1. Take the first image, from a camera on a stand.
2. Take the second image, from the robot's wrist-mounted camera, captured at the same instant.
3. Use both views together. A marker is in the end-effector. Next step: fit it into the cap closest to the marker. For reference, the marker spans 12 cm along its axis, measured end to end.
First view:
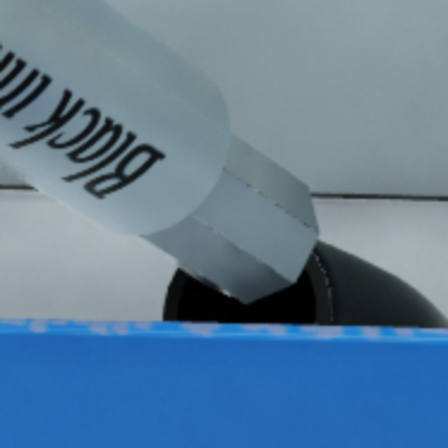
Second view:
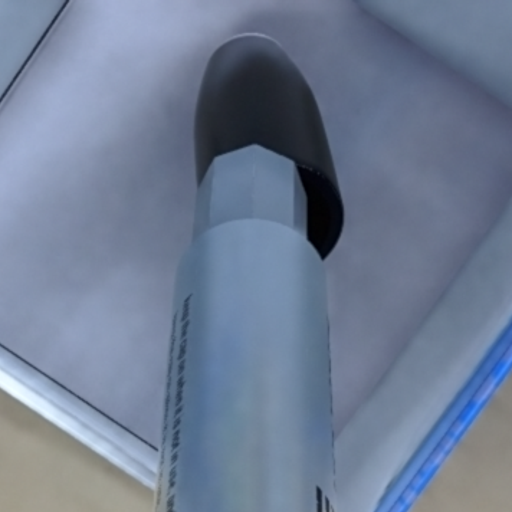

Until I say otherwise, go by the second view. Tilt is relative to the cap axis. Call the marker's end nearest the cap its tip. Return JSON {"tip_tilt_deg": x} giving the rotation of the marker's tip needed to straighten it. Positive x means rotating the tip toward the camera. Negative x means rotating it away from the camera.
{"tip_tilt_deg": 5}

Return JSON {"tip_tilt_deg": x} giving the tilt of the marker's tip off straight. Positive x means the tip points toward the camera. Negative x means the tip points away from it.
{"tip_tilt_deg": -5}

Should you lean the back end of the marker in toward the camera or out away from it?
away

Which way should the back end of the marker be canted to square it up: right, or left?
It should be canted right.

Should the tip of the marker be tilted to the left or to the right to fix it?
The tip should be tilted to the left.

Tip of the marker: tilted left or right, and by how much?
Right by 5°

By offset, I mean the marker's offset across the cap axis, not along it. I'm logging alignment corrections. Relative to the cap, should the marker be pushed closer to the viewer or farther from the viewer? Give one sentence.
It should be pushed farther from the viewer.

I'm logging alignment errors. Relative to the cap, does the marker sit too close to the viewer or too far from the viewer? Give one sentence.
It sits too close to the viewer.

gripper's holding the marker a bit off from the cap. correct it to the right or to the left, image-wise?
to the right

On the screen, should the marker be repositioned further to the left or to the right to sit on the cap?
It should be repositioned further to the right.
